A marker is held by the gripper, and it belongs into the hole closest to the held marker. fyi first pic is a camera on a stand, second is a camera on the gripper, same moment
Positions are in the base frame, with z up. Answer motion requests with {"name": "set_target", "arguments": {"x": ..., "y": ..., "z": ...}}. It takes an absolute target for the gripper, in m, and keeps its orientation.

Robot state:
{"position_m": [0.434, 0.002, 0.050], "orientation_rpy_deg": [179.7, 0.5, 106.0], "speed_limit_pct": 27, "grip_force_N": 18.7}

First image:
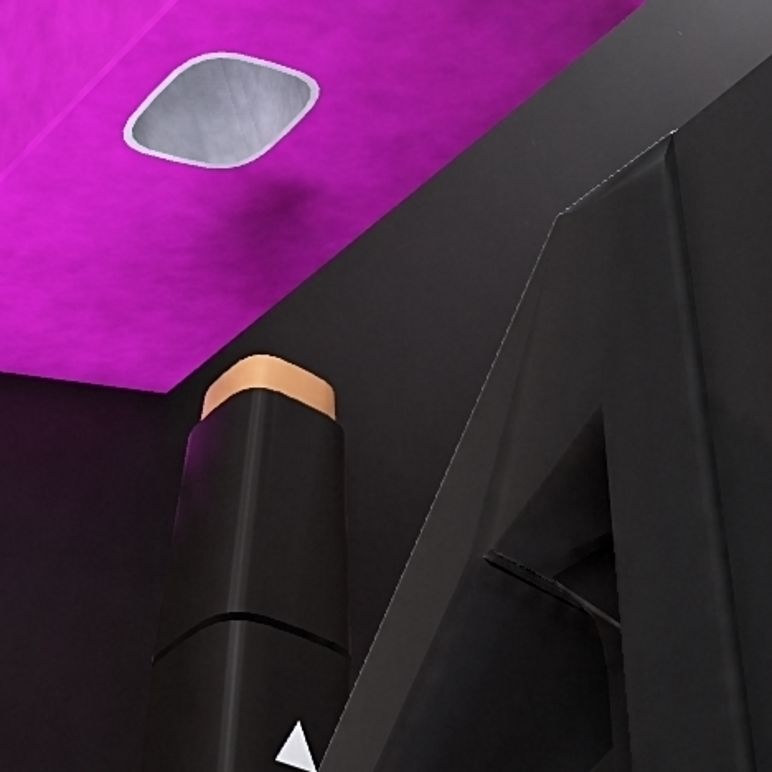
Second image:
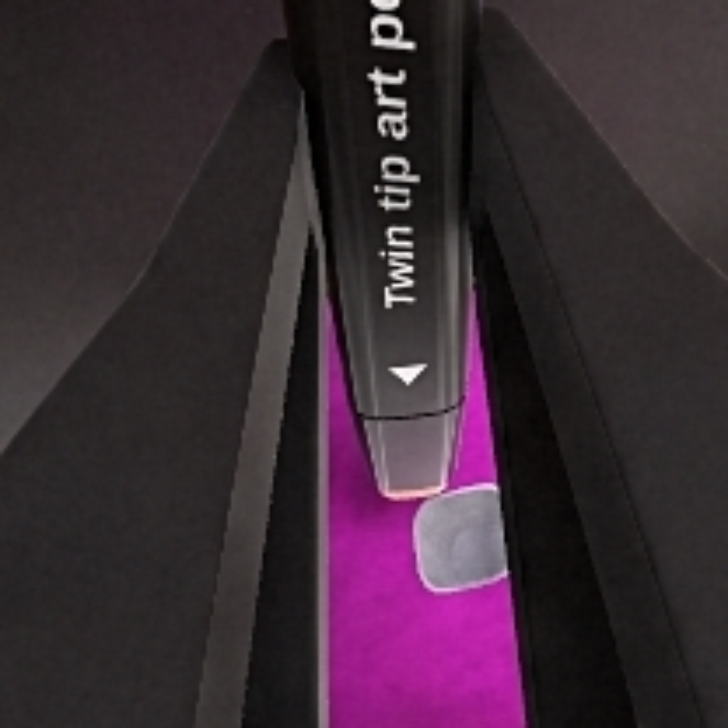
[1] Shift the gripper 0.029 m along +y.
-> {"name": "set_target", "arguments": {"x": 0.434, "y": 0.031, "z": 0.050}}
